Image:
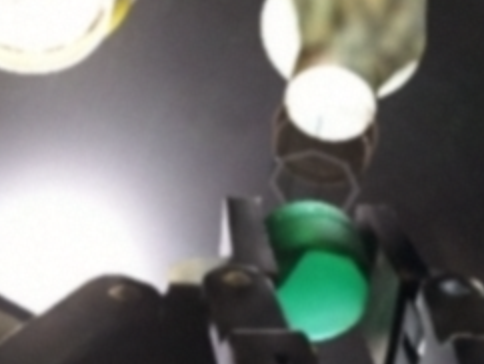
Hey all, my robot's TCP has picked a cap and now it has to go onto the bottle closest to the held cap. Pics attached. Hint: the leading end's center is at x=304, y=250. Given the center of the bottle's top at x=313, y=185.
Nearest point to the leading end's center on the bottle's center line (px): x=306, y=216
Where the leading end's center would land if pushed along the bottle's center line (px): x=310, y=219
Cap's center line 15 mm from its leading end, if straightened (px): x=293, y=301
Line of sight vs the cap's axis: 33°
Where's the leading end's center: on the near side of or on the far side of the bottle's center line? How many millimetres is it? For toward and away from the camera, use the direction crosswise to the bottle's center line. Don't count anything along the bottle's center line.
Far side, 10.8 mm
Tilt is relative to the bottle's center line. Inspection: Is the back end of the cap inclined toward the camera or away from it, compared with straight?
The back end is inclined 18° toward the camera.
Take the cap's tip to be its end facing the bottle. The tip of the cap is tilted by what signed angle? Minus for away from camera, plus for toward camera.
-18°
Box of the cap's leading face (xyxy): [249, 200, 358, 295]
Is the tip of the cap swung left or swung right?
It's swung left.
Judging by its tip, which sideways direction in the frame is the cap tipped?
Left
